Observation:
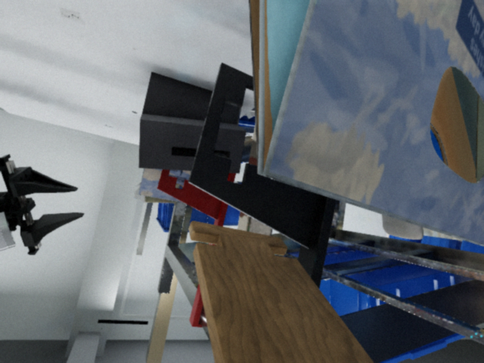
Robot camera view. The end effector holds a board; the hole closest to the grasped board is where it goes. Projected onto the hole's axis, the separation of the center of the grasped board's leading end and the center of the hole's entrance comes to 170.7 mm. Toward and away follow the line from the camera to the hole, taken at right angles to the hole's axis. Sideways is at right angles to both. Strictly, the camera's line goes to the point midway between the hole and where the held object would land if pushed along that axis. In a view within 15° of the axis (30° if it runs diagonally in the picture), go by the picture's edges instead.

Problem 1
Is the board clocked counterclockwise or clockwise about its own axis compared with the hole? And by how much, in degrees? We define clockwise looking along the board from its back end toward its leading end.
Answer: Clockwise, 12.5°

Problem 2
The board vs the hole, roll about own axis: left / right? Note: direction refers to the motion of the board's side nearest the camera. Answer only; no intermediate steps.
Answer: Right

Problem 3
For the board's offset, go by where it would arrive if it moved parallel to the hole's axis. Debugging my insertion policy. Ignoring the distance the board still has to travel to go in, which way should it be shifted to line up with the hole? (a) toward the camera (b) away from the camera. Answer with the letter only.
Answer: a

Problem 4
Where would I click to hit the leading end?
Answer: (237, 233)

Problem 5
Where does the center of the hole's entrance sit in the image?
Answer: (201, 153)

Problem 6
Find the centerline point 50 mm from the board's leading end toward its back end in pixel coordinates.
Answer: (261, 282)

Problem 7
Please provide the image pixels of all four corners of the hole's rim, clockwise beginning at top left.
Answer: (172, 146), (230, 151), (229, 159), (171, 155)

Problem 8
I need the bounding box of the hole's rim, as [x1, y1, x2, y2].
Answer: [171, 146, 230, 159]

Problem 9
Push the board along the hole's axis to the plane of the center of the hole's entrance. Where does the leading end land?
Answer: (201, 161)
